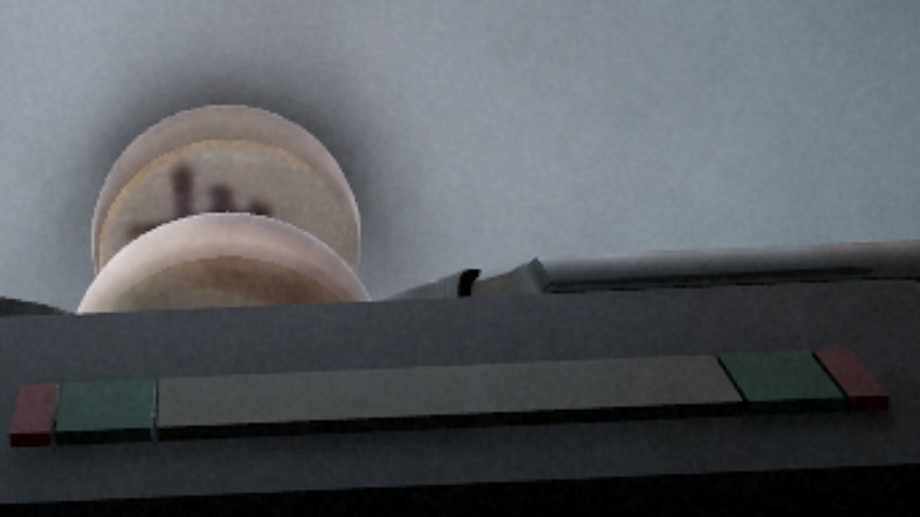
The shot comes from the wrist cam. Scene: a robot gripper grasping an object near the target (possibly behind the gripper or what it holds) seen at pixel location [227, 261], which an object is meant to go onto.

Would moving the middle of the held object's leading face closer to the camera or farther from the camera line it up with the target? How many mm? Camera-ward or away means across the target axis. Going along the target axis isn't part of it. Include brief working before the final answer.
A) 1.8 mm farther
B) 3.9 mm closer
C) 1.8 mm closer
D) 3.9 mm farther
Leading end at x=226, y=349, target at x=227, y=261
Gap along the axis ≈ 26.4 mm
Pushed straight on, it lands at x=221, y=224
Its miss has a component of 36.7 px closer to the camera
Scale that way ≈ 9.43 px/mm
Offset = 36.7 / 9.43 = 3.9 mm
Final answer: D

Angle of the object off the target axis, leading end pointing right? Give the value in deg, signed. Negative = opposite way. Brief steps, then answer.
Leading end at x=226, y=349
10 mm back along its center line: x=227, y=404
If it were straight, that would be at x=228, y=406
The difference has a component of 0.6 px left
At about 12.51 px/mm, that's 0.6 / 12.51 = 0.0 mm
Its back end leans asin(0.0 / 10) = 0° that way
Final answer: 0
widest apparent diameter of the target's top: 264 px
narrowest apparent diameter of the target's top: 238 px
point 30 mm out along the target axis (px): x=233, y=410
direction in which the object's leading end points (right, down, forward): [-0.03, -0.33, 0.94]
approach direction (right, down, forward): [-0.04, -0.35, 0.94]
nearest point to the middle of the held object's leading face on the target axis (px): x=232, y=390
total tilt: 1 degree
